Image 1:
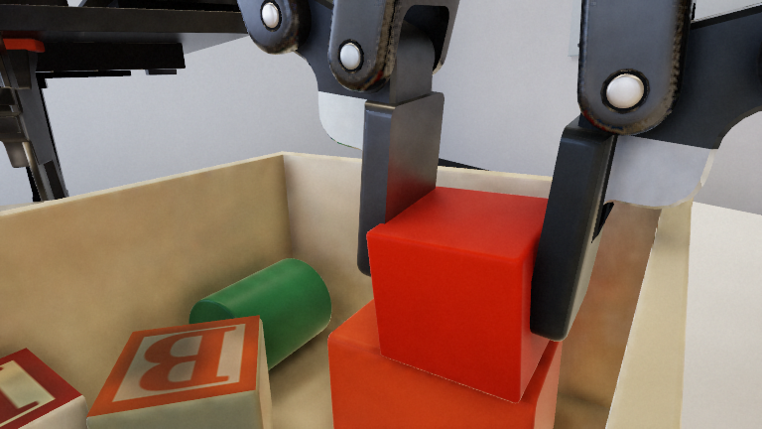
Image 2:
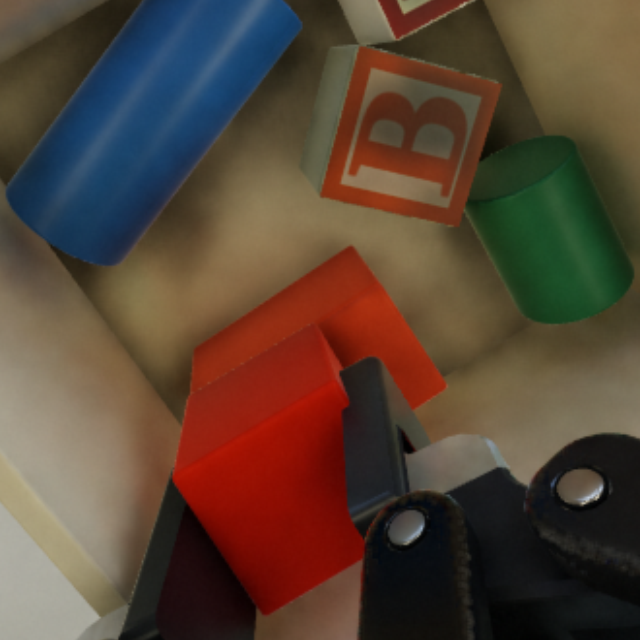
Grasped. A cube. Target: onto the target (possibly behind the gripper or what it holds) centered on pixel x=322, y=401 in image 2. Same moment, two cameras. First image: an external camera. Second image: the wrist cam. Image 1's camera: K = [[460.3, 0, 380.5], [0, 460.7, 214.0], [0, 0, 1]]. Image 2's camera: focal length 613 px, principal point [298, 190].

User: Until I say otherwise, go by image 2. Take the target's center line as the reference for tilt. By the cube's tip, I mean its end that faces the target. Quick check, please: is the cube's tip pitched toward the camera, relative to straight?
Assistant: No

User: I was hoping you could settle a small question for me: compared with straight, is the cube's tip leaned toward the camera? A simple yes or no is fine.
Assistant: No

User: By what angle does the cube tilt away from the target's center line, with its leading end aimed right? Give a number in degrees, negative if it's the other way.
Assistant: 0.9

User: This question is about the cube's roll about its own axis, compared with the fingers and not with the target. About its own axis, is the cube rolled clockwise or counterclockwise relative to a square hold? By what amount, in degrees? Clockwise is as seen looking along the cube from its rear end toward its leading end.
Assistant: clockwise, 0.7°

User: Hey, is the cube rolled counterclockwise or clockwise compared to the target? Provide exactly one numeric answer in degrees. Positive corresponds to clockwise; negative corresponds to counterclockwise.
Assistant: 3.6
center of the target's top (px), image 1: [445, 330]
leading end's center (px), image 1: [472, 338]
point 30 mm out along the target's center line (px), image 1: [447, 205]
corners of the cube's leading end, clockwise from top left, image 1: [440, 290], [560, 320], [518, 407], [378, 356]
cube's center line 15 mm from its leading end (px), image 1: [470, 277]
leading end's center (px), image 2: [286, 415]
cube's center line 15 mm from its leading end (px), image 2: [292, 455]
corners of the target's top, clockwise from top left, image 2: [186, 413], [382, 284], [451, 389], [266, 511]
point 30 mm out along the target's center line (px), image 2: [354, 502]
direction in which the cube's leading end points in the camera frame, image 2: [-0.09, -0.12, 0.99]
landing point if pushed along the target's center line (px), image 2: [285, 410]
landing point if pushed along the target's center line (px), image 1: [471, 345]
